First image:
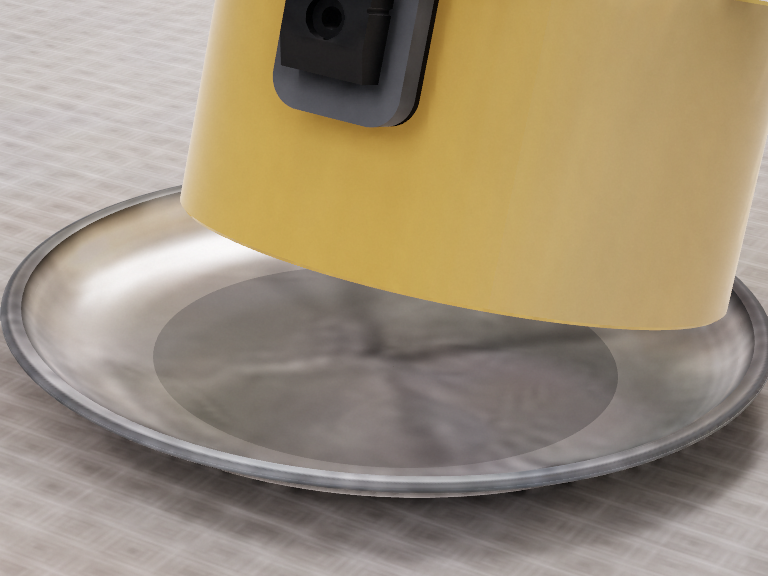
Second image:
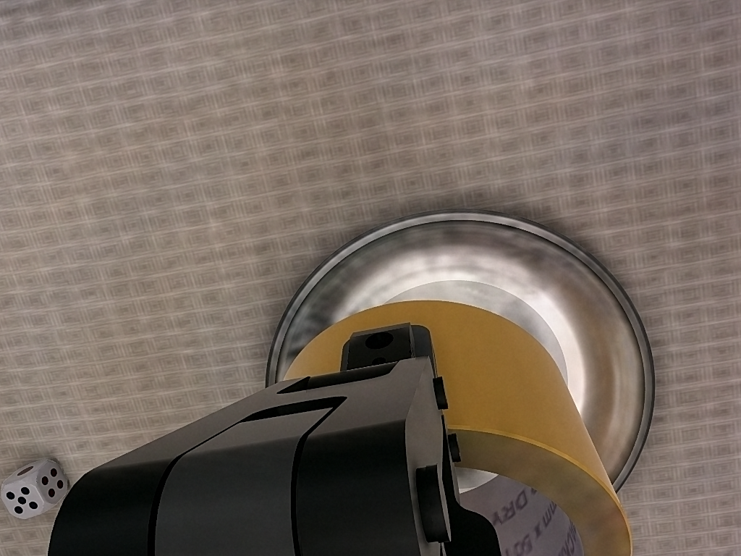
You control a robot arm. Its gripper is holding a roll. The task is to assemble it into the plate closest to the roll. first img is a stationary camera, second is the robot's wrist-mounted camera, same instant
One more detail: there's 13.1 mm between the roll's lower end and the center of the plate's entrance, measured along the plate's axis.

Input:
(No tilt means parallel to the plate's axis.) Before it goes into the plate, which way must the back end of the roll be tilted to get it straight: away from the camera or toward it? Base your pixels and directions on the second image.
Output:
The back end must be tilted 15° toward the camera.
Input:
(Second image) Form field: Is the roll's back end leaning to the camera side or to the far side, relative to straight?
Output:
The back end leans 15° to the far side.
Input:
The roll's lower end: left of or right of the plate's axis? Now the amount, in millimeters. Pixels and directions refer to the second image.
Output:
13.0 mm left
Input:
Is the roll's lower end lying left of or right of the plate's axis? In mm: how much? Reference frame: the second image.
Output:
13.0 mm left
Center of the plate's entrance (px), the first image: [389, 299]
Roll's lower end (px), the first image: [452, 251]
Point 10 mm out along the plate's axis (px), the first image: [391, 248]
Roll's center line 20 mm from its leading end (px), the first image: [475, 140]
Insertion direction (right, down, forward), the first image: [-0.05, 0.92, 0.40]
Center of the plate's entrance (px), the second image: [456, 403]
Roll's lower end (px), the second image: [421, 423]
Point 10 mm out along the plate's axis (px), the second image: [458, 416]
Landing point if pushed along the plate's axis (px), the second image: [419, 405]
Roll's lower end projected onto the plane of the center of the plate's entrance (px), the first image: [448, 319]
